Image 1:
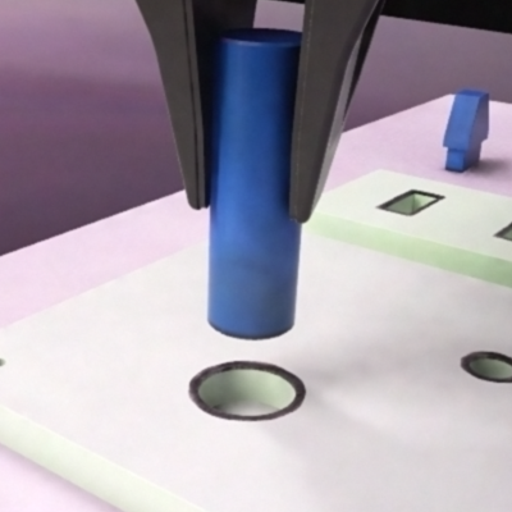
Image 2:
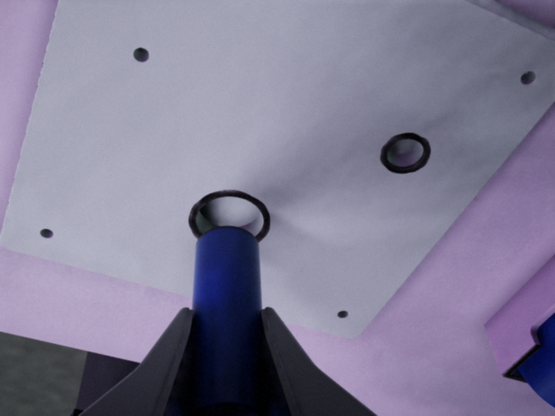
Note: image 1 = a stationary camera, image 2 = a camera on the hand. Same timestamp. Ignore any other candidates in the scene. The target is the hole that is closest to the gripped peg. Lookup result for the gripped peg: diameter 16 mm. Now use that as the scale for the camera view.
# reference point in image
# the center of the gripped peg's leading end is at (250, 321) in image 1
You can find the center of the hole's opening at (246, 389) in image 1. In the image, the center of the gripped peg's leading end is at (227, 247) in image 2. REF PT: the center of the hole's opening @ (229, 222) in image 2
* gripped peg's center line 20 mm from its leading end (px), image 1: (255, 216)
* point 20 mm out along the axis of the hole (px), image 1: (249, 291)
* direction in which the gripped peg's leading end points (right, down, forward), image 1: [-0.03, 0.89, 0.45]
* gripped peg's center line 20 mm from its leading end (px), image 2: (227, 309)
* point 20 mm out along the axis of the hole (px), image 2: (228, 277)
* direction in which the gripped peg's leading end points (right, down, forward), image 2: [-0.05, -0.65, 0.76]
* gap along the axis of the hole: 12.7 mm
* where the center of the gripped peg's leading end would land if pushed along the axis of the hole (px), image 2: (228, 214)
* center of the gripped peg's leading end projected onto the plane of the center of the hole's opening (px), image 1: (248, 382)

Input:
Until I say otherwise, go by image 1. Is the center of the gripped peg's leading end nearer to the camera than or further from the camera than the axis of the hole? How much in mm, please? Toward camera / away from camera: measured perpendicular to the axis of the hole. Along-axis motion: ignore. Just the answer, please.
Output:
further, 2.9 mm

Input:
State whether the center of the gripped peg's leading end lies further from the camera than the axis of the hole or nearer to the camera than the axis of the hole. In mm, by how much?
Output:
further, 2.9 mm

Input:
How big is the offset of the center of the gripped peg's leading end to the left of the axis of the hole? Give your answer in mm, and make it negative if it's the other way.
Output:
-0.3

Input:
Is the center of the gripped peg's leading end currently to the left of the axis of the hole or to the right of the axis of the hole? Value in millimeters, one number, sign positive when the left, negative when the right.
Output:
-0.3

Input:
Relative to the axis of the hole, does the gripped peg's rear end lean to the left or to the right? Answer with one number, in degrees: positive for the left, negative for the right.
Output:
-1
